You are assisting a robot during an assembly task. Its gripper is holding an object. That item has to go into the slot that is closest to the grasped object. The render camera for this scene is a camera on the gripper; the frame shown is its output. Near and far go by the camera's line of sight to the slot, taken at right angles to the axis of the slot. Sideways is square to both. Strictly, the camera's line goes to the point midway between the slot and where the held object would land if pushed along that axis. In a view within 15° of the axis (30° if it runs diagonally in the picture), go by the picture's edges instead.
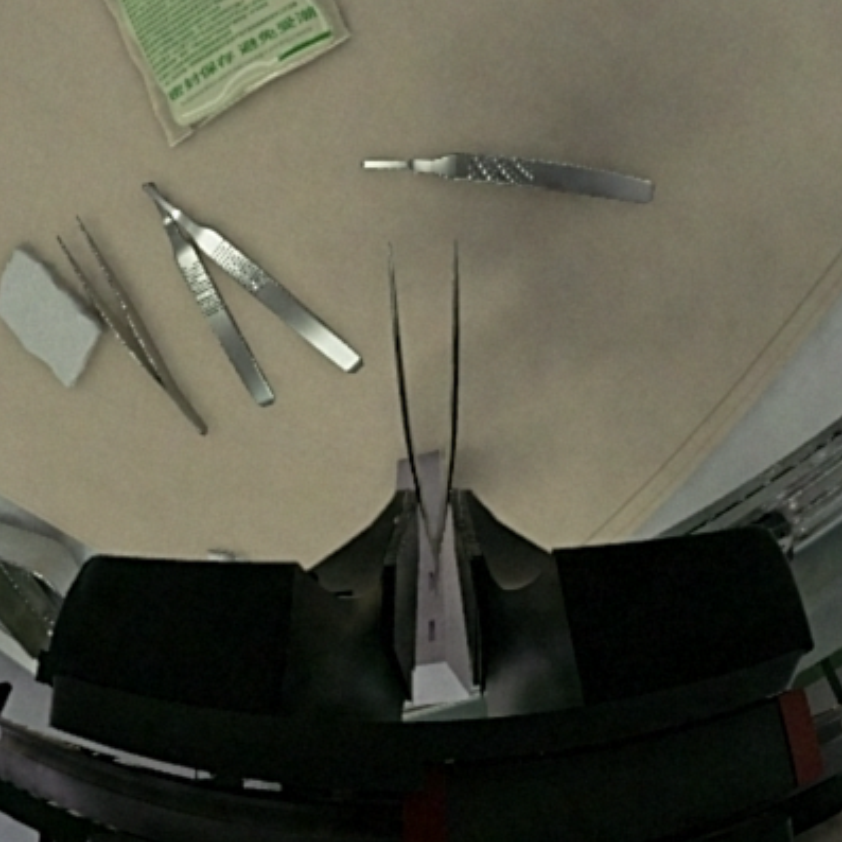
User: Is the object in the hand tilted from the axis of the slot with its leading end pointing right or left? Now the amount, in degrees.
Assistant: Left, 11°
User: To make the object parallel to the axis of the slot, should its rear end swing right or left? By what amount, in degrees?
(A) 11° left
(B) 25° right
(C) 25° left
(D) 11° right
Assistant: A
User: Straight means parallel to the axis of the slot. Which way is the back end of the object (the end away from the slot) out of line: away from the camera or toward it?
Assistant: Toward it
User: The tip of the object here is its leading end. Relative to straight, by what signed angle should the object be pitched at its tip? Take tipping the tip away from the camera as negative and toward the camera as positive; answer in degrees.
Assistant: +15°
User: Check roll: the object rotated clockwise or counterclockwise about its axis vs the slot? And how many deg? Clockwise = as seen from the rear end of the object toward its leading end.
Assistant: Can't tell exactly from this view: probably between 8° clockwise and 22° counterclockwise. A closer look or another angle would help.
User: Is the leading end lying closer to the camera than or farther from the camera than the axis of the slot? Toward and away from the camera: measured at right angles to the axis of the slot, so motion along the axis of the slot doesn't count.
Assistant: Closer
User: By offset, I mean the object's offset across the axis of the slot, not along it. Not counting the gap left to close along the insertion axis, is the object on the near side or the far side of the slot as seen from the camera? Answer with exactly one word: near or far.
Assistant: near
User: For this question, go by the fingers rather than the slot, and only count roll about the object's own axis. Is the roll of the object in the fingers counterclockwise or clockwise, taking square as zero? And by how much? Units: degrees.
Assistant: Unclear from this view: somewhere between 10° clockwise and 20° counterclockwise. I'd look again from closer, or from another side.
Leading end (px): (437, 591)
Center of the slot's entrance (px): (431, 581)
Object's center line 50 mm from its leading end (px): (433, 519)
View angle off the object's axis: 26°
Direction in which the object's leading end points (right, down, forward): [0.02, 0.75, 0.67]
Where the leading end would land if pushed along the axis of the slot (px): (438, 593)
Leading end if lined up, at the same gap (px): (430, 579)
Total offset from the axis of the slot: 7.4 mm
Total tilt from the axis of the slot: 18°
